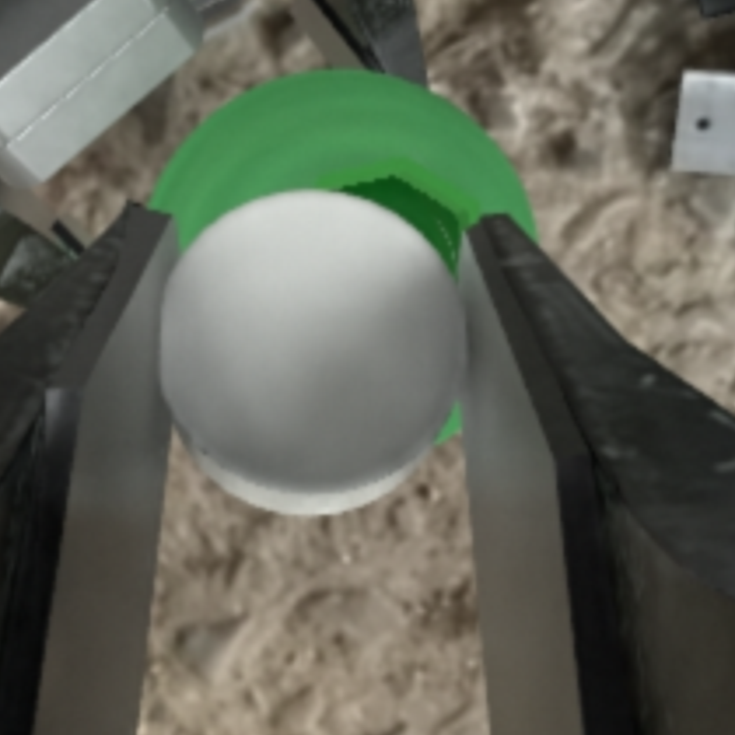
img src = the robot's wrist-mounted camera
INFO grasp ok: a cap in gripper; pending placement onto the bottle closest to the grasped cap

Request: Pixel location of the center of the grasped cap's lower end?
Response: (308, 372)
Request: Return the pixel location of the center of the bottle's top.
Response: (386, 266)
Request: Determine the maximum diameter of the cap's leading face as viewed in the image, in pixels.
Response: 287 px
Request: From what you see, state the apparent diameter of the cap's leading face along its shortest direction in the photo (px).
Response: 278 px
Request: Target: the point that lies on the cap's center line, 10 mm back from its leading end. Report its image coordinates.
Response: (310, 348)
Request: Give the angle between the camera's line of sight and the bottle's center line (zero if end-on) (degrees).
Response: 5°
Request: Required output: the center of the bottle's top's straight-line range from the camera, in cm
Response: 15.9 cm
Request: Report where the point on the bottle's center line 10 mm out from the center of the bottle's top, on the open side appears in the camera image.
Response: (394, 266)
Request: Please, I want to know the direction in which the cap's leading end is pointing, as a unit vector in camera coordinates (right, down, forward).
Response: [-0.02, 0.32, 0.95]
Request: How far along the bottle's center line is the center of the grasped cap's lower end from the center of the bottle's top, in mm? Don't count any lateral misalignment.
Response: Can't tell exactly when looking along the axis: about 2 to 19 mm. A look from the side would help.
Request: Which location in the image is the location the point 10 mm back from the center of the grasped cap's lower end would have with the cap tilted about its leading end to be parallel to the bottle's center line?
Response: (310, 379)
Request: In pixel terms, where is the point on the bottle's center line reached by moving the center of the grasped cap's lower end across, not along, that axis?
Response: (392, 266)
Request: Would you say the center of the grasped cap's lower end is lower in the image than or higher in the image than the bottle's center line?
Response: lower
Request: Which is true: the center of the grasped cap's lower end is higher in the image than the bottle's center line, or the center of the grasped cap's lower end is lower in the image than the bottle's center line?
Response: lower
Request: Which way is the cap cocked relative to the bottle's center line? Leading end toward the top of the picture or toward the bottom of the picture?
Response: down
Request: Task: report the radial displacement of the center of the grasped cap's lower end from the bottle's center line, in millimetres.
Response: 14 mm
